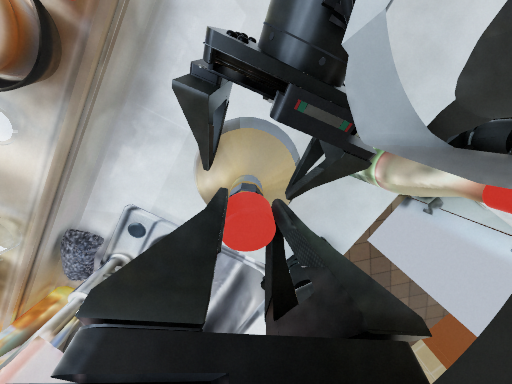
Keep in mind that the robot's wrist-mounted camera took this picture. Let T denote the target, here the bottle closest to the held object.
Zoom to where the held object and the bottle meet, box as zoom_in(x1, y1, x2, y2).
zoom_in(190, 160, 290, 260)
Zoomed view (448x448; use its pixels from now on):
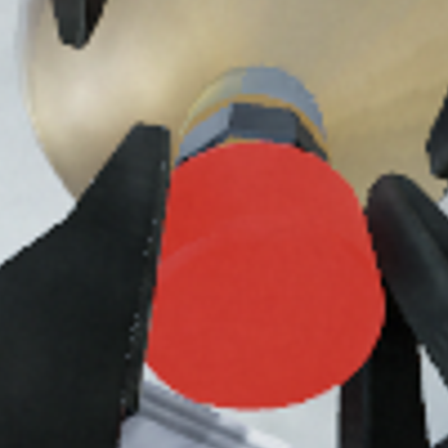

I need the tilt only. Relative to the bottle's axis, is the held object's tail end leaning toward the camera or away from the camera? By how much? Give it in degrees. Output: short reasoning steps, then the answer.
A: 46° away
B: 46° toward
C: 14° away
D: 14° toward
If it were straight, the held object would be seen about 24° from end-on
It's seen about 38° from end-on
Its tail end leans 38 - 24 = 14° away from the camera, so its leading end points toward the camera
Final answer: C

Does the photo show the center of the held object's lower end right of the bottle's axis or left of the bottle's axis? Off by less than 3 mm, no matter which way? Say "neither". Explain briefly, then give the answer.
Leading end at (253, 230), bottle at (250, 208)
Gap along the axis ≈ 7.7 mm
Pushed straight on, it lands at (254, 210)
Its miss has a component of 4.0 px right
Scale that way ≈ 6.51 px/mm
Offset = 4.0 / 6.51 = 0.6 mm
Final answer: neither
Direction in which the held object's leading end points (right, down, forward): [-0.08, -0.52, 0.85]
